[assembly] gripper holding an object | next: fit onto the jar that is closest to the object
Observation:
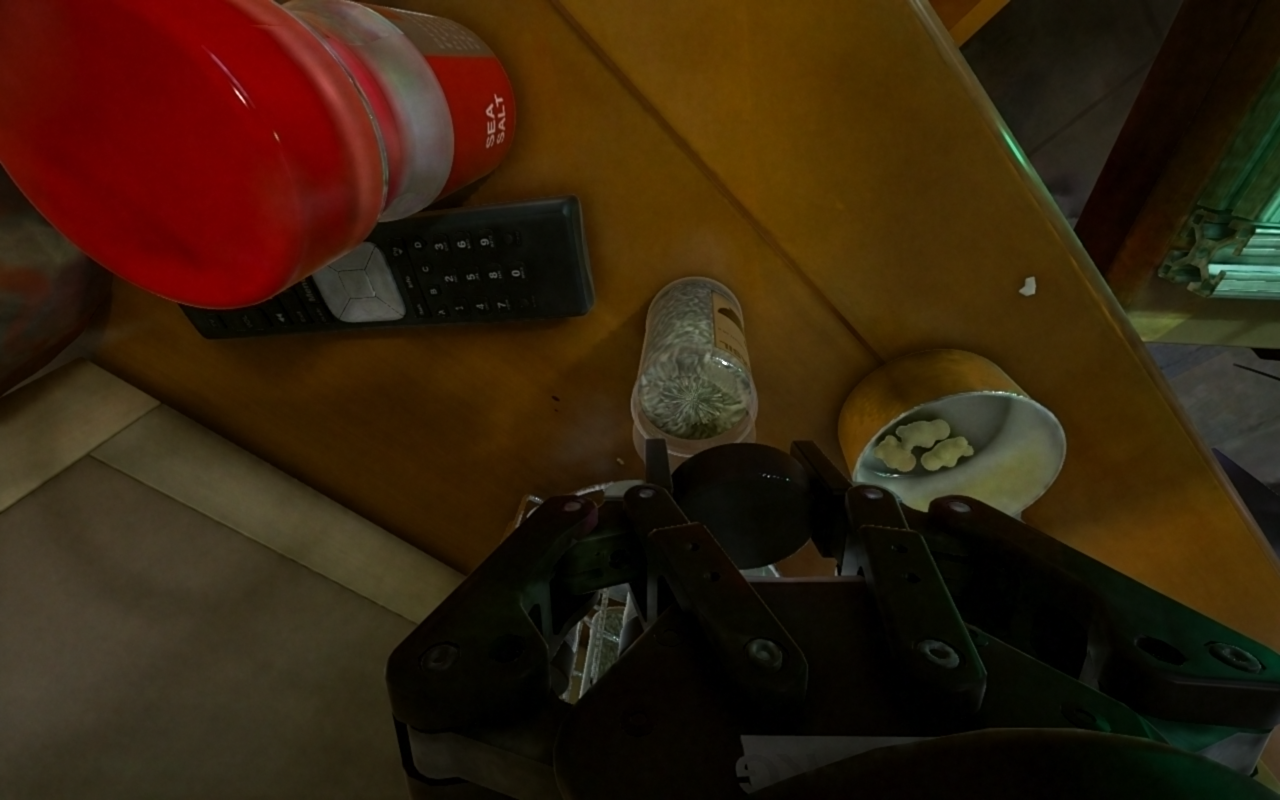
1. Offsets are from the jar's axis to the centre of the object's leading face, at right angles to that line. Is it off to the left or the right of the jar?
right

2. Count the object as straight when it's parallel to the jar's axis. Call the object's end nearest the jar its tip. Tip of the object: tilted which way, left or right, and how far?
4.4° to the left

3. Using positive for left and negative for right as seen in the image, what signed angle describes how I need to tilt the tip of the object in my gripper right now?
-4.4°

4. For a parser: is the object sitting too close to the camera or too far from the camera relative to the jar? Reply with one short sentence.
It is too far from the camera.

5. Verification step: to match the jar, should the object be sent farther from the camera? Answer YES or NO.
NO

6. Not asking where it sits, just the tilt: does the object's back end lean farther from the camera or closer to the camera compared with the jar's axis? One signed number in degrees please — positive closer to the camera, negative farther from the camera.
-3.7

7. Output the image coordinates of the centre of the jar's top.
x=693, y=411

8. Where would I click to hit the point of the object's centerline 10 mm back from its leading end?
x=740, y=520

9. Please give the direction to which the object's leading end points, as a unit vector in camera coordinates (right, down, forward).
[0.01, -0.61, 0.79]

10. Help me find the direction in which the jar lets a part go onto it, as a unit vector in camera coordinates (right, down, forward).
[0.09, -0.56, 0.82]

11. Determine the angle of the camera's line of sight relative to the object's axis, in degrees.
49.1

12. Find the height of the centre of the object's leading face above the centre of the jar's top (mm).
27.5

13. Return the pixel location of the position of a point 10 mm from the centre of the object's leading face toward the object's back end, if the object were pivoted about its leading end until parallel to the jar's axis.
x=737, y=518

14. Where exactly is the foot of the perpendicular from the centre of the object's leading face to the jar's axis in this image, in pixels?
x=693, y=464

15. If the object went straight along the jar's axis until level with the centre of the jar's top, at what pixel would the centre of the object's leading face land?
x=730, y=439

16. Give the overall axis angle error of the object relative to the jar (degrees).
5.7
